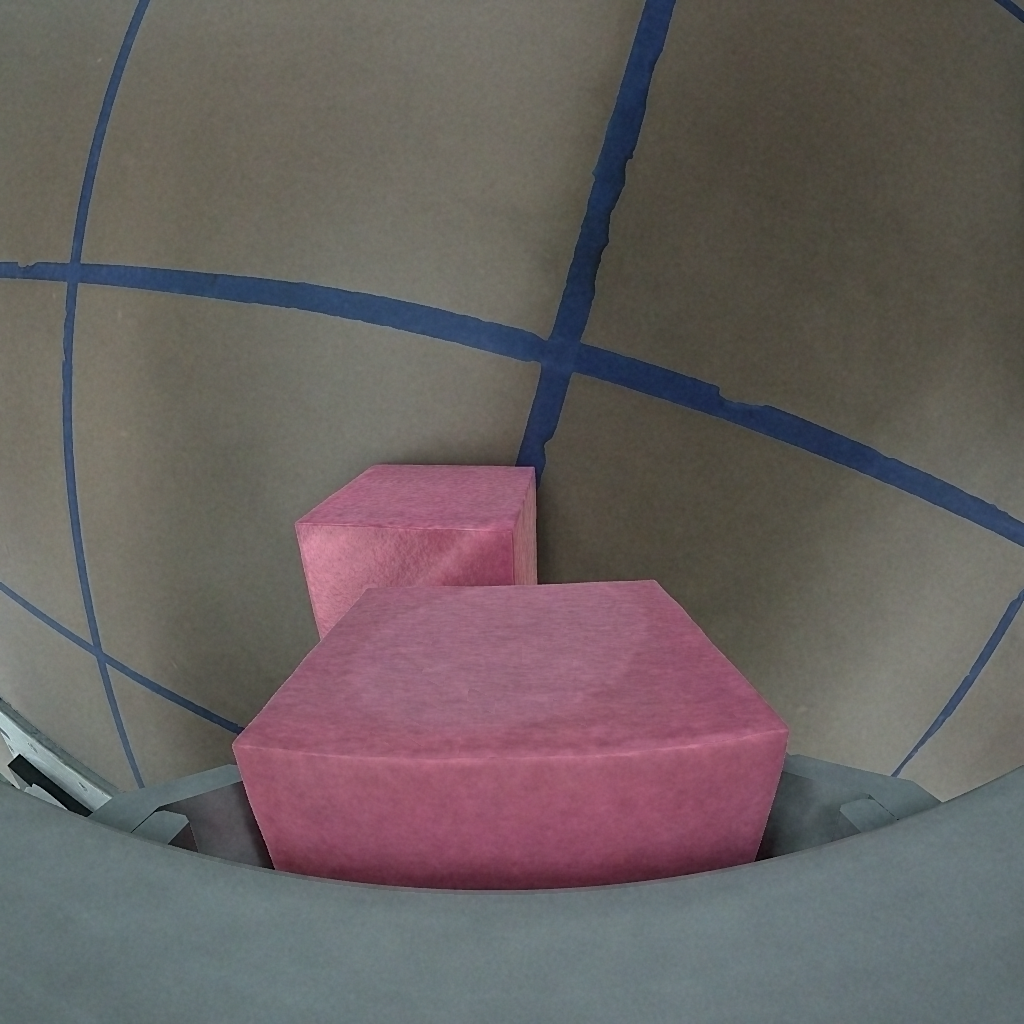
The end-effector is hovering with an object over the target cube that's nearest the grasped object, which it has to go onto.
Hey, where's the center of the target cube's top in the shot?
(408, 627)
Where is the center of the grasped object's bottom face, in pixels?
(513, 713)
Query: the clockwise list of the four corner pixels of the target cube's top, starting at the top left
(292, 522), (514, 529), (519, 717), (332, 696)
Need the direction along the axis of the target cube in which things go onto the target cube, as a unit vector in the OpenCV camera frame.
[0.14, -0.35, 0.93]
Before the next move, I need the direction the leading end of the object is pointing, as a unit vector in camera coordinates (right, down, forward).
[0.00, -0.15, 0.99]
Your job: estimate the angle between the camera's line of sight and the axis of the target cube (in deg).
39
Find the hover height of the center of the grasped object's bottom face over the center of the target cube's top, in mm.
29.2
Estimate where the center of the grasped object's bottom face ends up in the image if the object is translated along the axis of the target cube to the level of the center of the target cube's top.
(528, 638)
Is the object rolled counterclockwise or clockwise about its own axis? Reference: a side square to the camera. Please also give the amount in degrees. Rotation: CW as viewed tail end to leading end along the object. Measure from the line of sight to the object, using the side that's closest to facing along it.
2° counterclockwise
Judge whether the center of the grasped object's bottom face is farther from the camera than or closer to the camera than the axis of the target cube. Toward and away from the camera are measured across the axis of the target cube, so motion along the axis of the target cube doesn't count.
Closer
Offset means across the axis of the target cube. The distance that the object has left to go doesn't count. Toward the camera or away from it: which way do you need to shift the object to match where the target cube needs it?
Away
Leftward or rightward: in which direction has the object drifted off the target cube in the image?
Rightward
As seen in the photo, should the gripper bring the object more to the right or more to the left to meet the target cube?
It should bring it more to the left.
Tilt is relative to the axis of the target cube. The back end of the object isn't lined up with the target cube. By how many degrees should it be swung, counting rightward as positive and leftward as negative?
-3°
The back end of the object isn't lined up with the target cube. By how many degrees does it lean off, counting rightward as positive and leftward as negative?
+3°
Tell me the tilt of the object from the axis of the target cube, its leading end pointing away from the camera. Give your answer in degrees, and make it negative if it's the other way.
14
